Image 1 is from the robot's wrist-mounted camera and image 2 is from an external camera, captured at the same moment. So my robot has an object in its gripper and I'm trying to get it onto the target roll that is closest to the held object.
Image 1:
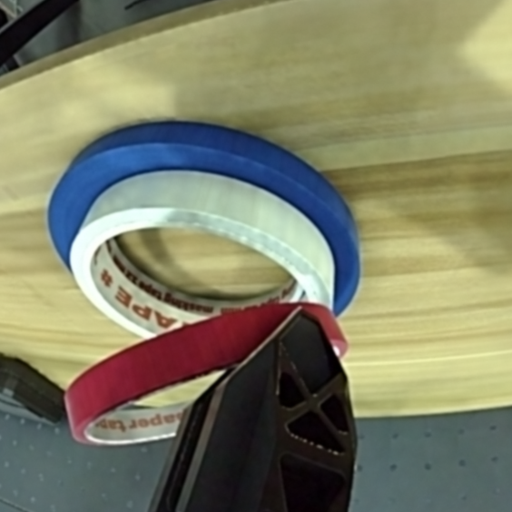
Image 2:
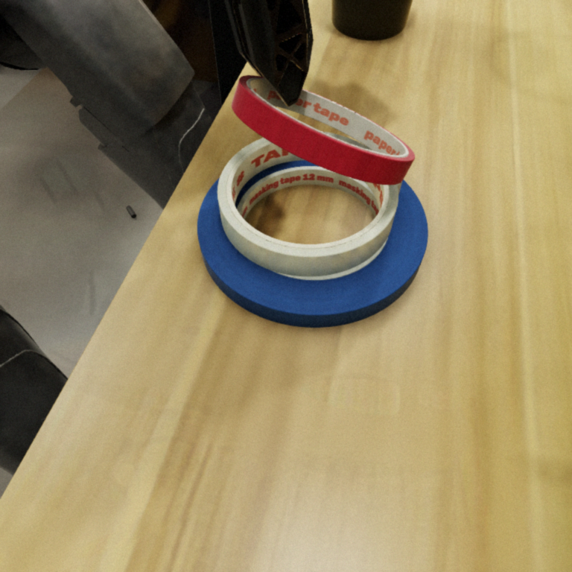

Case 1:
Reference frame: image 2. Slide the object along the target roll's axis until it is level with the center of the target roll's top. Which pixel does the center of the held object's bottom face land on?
(316, 177)
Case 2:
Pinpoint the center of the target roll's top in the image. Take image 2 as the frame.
(310, 185)
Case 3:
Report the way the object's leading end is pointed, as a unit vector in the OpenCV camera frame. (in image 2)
[-0.37, 0.78, 0.50]
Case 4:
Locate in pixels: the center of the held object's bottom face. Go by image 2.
(319, 139)
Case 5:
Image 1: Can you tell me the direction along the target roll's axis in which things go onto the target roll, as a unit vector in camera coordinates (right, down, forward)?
[0.18, -0.72, 0.67]
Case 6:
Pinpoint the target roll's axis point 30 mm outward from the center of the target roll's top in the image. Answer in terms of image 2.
(313, 134)
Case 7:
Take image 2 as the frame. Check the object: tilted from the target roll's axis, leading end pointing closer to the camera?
yes
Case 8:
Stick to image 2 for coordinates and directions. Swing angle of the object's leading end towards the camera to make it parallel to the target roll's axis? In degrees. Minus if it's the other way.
-23
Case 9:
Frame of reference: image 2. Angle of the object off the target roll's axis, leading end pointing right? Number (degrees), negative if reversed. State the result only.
-20
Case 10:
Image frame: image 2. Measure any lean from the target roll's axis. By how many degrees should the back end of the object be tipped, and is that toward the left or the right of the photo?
20°, toward the left.
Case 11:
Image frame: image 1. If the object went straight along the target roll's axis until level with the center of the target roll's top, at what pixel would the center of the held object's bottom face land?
(217, 307)
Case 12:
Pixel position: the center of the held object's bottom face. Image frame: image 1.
(203, 370)
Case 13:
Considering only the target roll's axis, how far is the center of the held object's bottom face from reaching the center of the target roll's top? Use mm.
23 mm
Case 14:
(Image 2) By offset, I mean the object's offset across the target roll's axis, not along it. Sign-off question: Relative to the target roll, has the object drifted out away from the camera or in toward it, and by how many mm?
Out away from the camera, 6 mm
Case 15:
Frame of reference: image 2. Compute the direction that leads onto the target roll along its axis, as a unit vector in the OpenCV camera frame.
[0.00, 0.58, 0.81]
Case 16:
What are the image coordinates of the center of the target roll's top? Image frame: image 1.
(198, 304)
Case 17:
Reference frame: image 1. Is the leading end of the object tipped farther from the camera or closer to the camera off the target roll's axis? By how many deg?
3° closer
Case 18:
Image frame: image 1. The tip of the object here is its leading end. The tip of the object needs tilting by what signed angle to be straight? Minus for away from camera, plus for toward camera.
-3°
